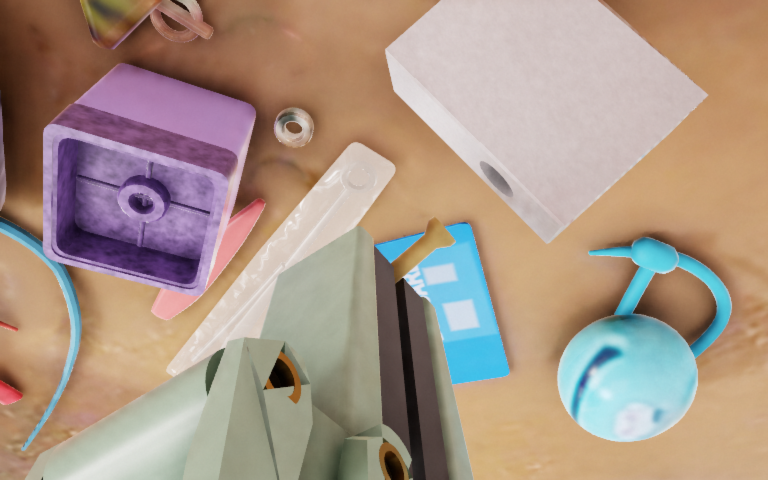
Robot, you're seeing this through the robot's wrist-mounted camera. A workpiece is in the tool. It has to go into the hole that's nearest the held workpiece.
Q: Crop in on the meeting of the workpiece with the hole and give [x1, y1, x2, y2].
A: [380, 130, 560, 310]
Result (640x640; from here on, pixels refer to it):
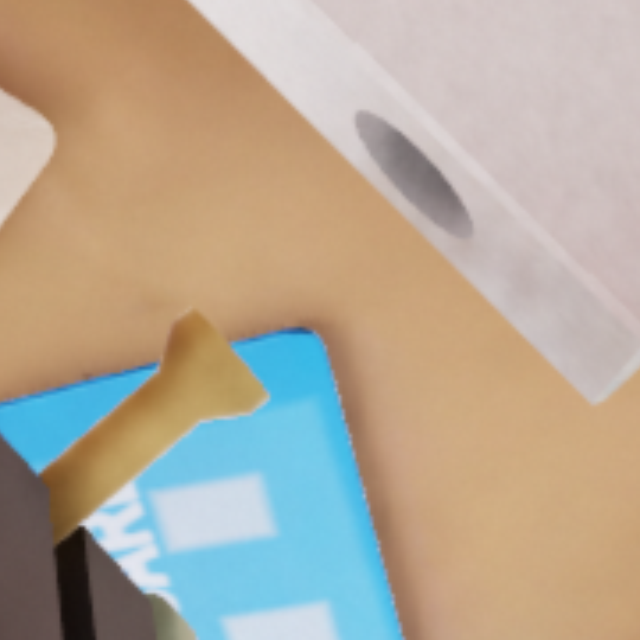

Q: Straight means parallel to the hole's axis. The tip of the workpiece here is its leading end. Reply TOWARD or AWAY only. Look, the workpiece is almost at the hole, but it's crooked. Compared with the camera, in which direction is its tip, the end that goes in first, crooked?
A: TOWARD

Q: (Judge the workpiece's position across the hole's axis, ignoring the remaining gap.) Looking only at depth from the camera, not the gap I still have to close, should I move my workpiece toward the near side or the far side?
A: Toward the near side.

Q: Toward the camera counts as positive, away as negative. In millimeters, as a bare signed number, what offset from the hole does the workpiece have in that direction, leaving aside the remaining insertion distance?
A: -3.7
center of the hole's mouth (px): (413,175)
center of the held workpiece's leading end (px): (230,352)
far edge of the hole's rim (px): (397,189)
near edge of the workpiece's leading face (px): (233,349)
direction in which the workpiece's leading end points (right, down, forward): [0.76, -0.65, -0.02]
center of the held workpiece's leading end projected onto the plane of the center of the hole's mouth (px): (407,192)
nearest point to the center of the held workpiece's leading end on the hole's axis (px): (230,340)
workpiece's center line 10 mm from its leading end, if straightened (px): (105,465)
